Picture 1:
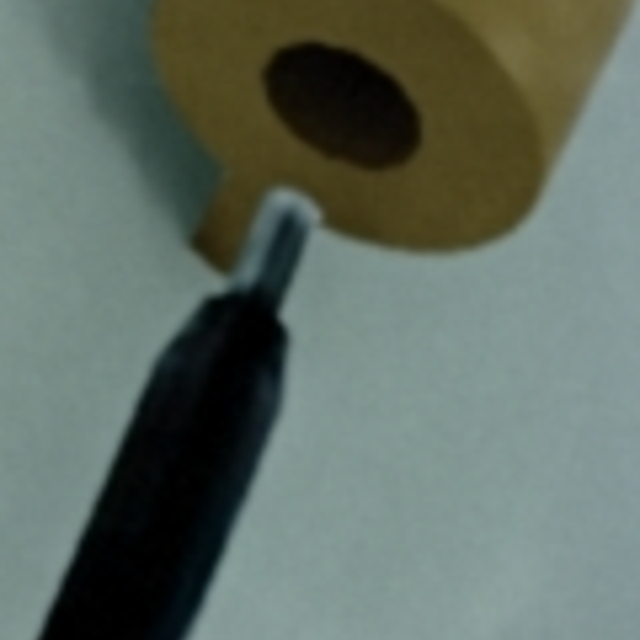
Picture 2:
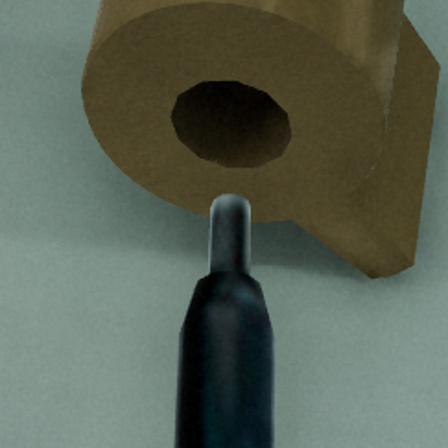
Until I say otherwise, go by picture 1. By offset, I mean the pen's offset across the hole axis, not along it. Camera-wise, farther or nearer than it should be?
Farther
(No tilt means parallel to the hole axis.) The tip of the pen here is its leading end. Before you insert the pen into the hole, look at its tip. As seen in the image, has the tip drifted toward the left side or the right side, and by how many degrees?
The left side, 7.5 degrees
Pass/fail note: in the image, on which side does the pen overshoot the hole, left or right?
Right
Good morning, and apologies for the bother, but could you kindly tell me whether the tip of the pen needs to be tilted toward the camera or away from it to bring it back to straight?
Away
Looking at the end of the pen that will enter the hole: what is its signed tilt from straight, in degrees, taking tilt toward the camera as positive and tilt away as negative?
3.7°
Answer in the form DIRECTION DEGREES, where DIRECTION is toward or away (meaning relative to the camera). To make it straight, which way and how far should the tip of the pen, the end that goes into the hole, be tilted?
away 3.7
